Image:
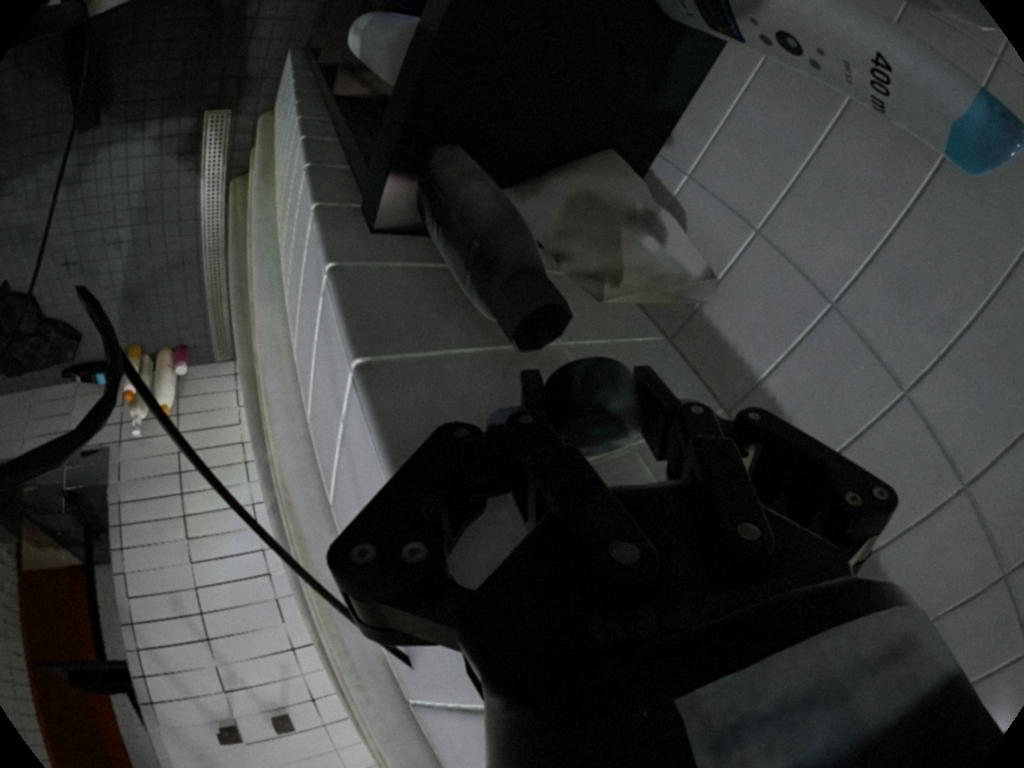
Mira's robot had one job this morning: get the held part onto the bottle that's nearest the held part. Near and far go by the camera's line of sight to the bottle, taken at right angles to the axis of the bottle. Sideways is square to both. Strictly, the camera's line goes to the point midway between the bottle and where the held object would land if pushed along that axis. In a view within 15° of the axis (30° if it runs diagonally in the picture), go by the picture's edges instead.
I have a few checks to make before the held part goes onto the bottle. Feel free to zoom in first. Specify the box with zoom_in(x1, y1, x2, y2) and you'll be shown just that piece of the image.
zoom_in(480, 250, 690, 460)
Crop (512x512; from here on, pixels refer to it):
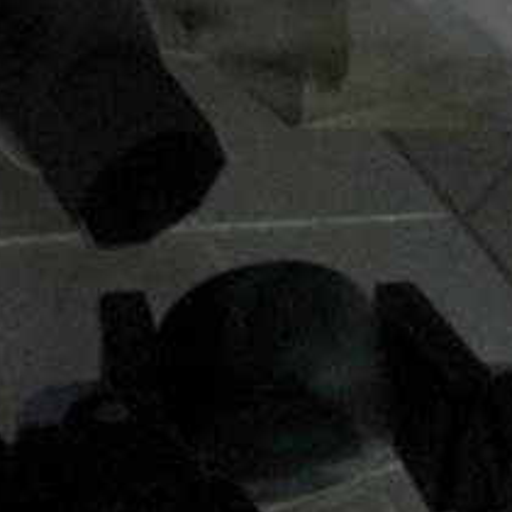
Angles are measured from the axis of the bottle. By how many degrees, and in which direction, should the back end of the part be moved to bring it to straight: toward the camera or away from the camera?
14°, away from the camera
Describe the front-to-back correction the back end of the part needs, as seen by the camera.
Leaning away from the camera
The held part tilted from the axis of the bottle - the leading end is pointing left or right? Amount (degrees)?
Right, 20°
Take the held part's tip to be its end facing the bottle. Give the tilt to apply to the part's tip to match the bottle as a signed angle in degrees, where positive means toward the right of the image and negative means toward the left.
-20°
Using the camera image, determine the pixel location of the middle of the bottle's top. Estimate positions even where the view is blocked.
[152, 189]
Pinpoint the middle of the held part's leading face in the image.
[263, 325]
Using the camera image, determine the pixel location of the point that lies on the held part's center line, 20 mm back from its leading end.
[282, 434]
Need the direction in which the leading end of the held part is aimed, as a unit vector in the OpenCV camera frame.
[-0.05, -0.81, 0.58]
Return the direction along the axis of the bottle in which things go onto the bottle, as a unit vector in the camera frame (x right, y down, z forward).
[-0.45, -0.76, 0.47]
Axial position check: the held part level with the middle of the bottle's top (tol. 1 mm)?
No
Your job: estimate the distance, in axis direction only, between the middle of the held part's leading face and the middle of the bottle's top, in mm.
33 mm
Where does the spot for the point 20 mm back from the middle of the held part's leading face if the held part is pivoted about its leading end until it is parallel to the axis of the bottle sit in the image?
[330, 424]
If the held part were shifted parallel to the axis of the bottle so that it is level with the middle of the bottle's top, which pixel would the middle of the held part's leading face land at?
[163, 184]
